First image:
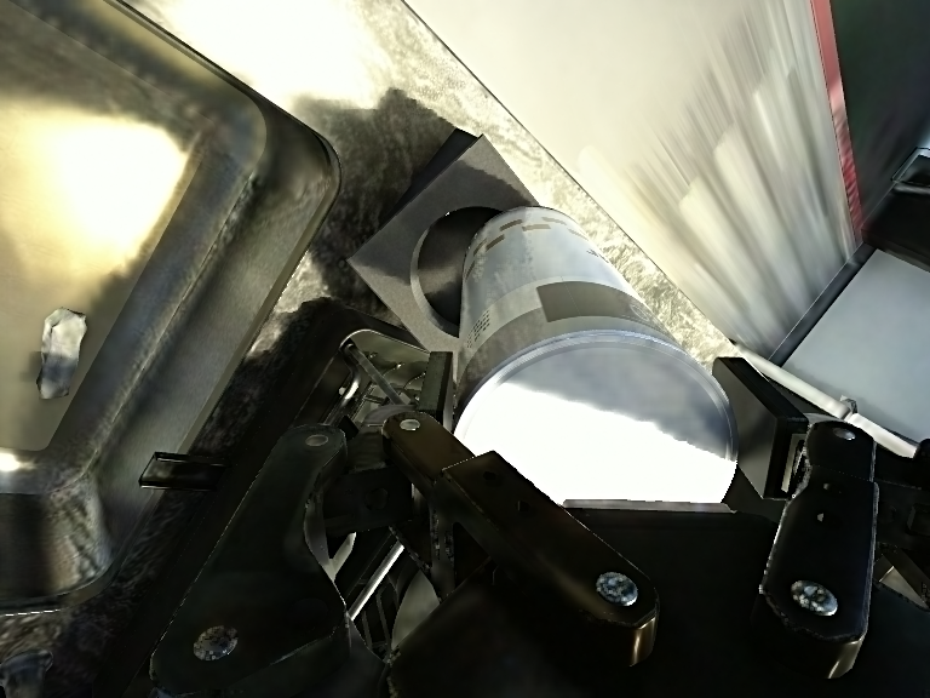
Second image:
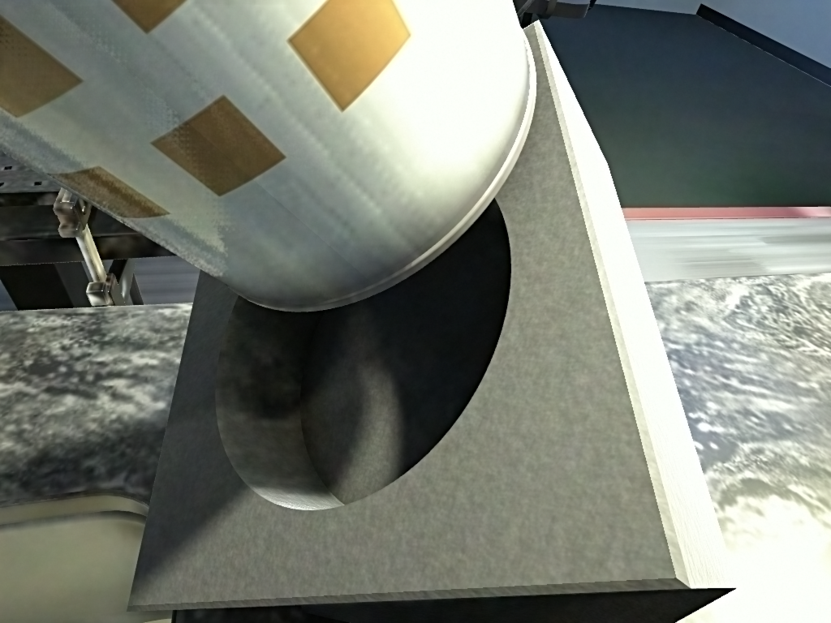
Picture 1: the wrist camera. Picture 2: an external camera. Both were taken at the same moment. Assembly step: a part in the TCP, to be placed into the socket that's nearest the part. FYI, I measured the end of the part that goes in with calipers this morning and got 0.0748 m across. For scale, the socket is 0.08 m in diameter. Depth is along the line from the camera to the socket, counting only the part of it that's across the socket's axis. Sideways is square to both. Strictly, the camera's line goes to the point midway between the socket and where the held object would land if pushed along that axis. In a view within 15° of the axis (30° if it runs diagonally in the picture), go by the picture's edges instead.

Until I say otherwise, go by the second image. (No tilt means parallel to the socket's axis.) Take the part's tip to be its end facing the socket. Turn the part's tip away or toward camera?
toward
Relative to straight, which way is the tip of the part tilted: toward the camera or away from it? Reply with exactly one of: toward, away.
away
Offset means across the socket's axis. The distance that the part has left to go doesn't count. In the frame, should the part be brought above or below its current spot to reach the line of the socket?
Below
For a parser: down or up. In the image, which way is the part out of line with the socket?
up
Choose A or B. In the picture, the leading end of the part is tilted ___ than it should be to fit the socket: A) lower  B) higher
A
